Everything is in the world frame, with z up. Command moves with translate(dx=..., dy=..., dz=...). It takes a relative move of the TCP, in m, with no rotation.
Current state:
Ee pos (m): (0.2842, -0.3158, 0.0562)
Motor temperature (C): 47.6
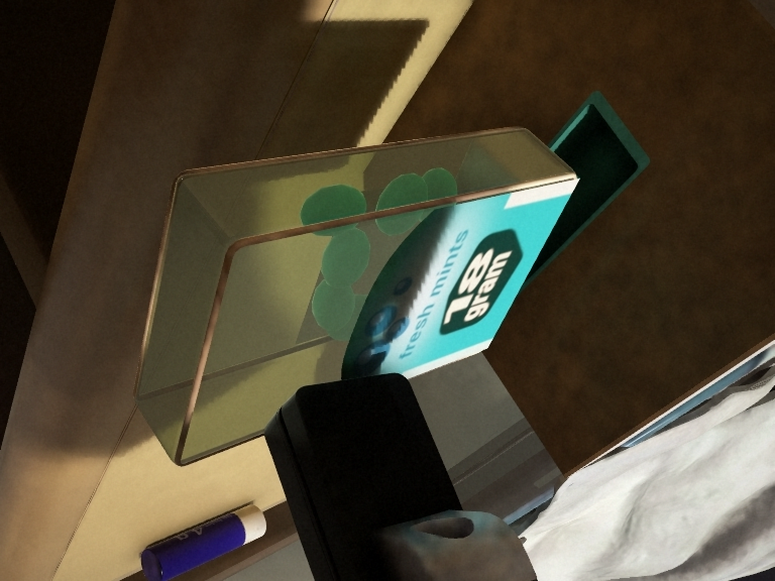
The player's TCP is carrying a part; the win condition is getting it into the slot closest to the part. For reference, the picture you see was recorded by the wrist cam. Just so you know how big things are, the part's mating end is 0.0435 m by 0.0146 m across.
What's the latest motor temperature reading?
47.6 C
